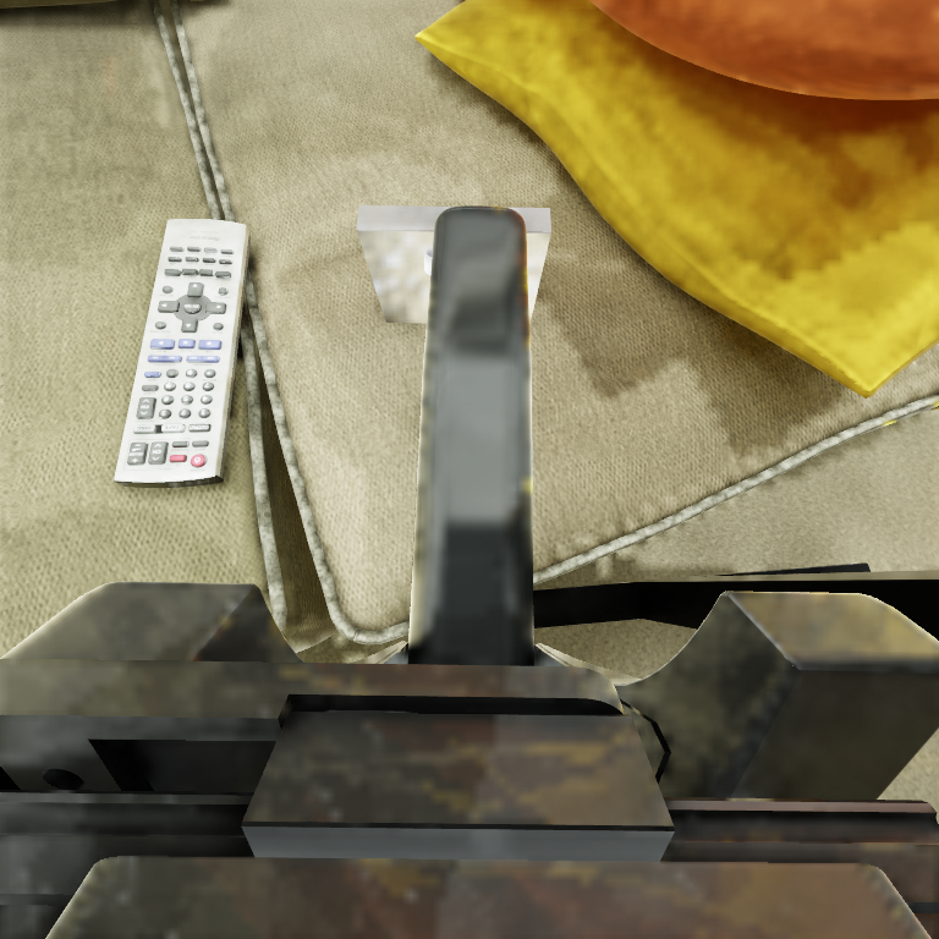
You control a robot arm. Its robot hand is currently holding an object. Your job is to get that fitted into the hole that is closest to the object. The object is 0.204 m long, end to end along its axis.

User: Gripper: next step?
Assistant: Tilt the object's back end 8° towards the camera, pivoting on its leading end. Move the object 7.3 mm left and 28.0 mm away from the camera. Then push it straight in.

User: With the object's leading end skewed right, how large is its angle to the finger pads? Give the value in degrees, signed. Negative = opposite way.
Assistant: 0

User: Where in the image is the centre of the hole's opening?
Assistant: (464, 263)

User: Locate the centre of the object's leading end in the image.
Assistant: (480, 219)

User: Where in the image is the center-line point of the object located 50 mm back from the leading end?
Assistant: (478, 319)

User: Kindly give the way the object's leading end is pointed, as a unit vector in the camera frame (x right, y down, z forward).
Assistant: [0.02, -0.99, 0.15]

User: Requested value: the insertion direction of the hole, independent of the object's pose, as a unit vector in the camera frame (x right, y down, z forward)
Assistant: [0.02, -0.96, 0.29]

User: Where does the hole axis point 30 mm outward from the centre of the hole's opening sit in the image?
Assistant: (463, 309)

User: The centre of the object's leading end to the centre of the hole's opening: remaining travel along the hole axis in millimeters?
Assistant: 2.6 mm

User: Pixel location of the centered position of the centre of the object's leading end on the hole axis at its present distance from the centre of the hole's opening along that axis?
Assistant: (464, 267)

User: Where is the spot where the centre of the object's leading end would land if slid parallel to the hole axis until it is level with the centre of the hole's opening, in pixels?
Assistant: (480, 214)
